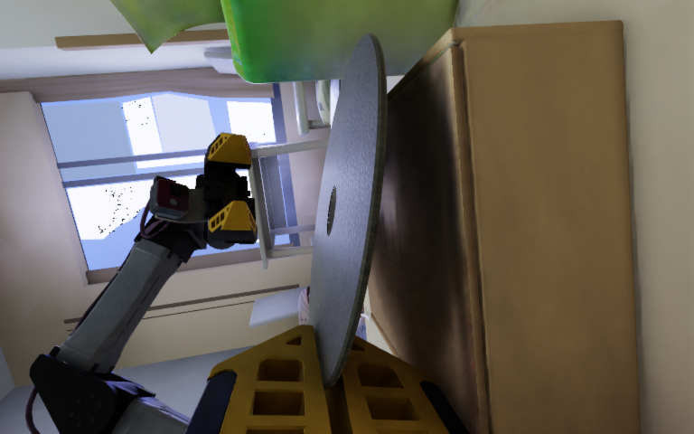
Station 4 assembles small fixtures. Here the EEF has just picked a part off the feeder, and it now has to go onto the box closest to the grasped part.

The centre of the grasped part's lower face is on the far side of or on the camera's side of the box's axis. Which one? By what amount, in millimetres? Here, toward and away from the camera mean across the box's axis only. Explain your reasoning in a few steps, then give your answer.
Leading end at (339, 211), box at (388, 245)
Gap along the axis ≈ 16.1 mm
Pushed straight on, it lands at (388, 205)
Its miss has a component of 5.7 px towards the camera
Scale that way ≈ 0.79 px/mm
Offset = 5.7 / 0.79 = 7.2 mm
Final answer: Camera's side, 7.2 mm
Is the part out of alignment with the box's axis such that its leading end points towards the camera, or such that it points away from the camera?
Away
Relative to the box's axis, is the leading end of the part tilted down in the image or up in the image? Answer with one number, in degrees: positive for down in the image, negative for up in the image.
14
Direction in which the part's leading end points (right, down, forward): [0.98, 0.13, 0.18]
